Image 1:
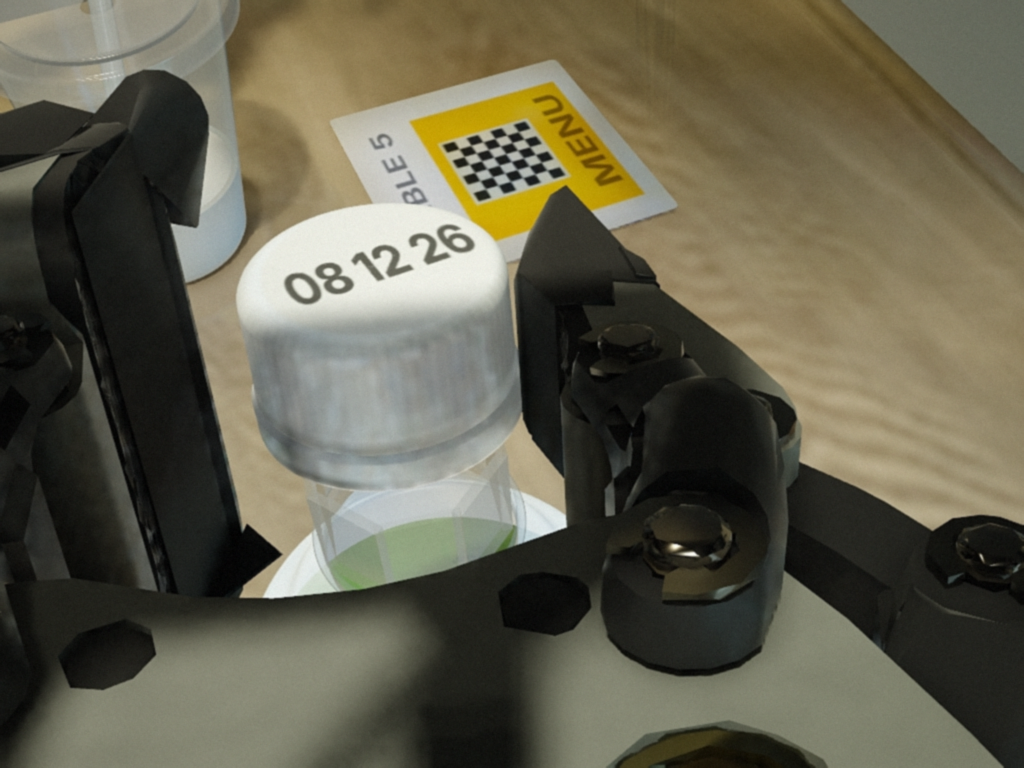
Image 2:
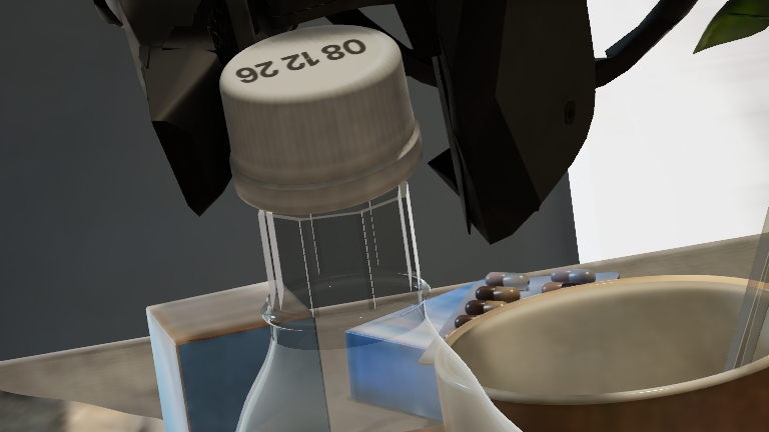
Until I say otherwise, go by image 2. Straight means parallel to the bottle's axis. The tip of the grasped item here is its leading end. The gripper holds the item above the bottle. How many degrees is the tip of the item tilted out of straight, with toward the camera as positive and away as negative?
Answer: -11°

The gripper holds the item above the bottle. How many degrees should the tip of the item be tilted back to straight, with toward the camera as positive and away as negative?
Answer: +11°

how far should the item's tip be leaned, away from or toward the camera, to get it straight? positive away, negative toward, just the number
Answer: -11°

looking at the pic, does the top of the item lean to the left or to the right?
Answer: left

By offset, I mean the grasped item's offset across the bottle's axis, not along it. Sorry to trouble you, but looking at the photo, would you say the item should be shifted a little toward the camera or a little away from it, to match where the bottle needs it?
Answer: away
